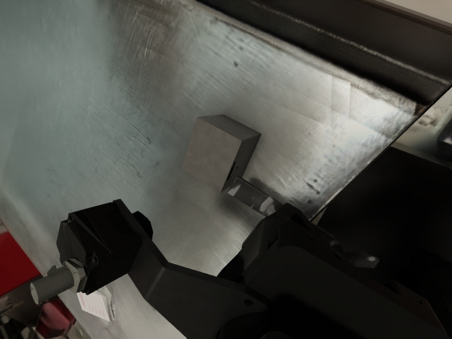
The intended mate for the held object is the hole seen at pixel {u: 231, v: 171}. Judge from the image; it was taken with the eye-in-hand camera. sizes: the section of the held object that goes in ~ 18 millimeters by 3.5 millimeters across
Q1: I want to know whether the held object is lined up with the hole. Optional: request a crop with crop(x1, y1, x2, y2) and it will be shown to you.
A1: crop(190, 150, 290, 250)
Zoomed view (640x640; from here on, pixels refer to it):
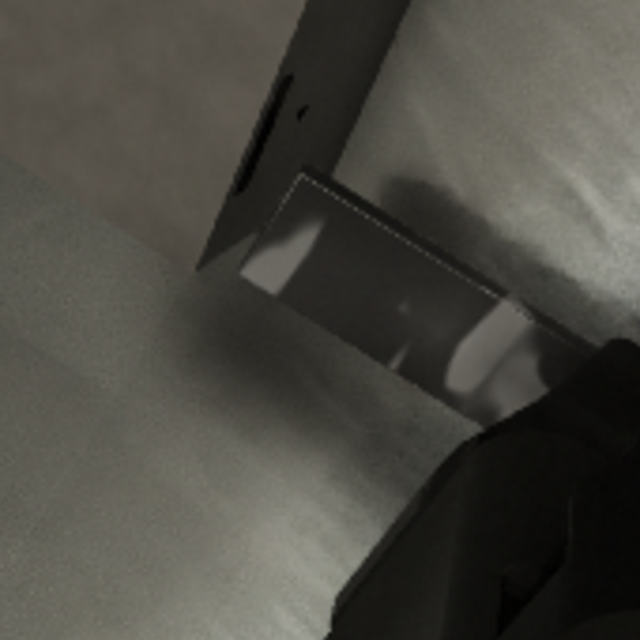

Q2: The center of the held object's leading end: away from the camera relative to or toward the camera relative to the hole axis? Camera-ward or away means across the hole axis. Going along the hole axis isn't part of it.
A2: toward

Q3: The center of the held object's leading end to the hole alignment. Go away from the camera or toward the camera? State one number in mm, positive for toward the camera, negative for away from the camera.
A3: -4.5

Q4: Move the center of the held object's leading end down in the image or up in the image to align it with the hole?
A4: up

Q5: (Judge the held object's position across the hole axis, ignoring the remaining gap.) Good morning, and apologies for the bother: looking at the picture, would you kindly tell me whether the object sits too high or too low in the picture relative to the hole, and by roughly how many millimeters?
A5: Too low, by 8.7 mm

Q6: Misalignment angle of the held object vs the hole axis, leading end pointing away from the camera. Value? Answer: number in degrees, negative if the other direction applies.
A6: -15.0

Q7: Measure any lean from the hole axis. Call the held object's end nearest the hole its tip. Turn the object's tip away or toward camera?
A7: away
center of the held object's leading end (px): [269, 217]
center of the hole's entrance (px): [263, 135]
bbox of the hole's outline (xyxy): [232, 71, 295, 198]
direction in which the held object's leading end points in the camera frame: [-0.85, -0.53, 0.05]
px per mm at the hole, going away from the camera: 2.1
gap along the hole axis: 7.6 mm
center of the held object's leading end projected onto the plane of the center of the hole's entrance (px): [220, 187]
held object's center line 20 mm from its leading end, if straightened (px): [402, 299]
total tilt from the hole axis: 15.0°
